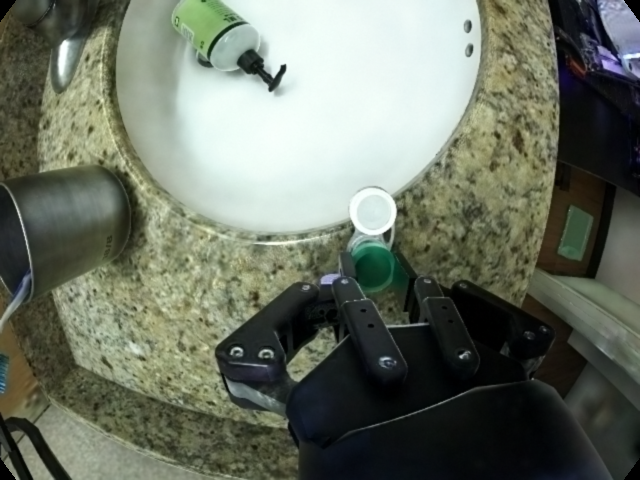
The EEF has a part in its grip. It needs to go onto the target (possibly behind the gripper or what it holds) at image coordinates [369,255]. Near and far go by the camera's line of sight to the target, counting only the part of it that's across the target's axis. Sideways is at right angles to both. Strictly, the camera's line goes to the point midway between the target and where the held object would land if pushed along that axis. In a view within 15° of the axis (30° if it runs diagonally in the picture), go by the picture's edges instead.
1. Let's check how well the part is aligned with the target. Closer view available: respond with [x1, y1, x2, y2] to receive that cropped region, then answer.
[340, 210, 440, 310]
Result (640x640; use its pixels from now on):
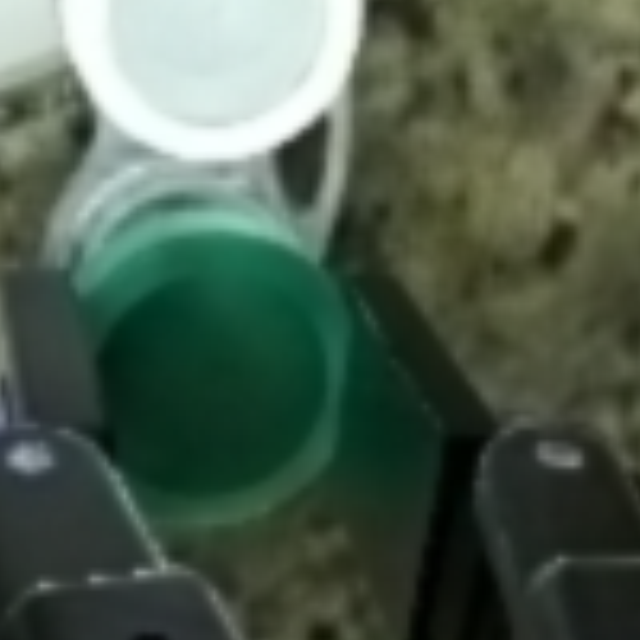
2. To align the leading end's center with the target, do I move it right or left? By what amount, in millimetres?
2.2 mm right
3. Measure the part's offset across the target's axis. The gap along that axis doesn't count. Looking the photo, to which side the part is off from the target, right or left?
Left
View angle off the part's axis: 23.1°
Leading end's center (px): [194, 354]
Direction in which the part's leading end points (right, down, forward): [0.01, -0.26, 0.96]
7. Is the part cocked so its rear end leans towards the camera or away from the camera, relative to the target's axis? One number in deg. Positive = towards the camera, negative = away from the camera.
0.2
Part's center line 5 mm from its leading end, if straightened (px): [203, 372]
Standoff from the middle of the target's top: 12.2 mm
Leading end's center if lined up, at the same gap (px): [207, 332]
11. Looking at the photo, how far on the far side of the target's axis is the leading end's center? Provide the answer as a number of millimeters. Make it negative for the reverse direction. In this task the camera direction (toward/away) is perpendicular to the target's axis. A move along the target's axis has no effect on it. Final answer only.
1.5
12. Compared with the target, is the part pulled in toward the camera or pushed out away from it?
Pushed out
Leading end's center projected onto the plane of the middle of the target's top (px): [174, 314]
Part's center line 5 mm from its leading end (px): [203, 372]
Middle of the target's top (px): [186, 293]
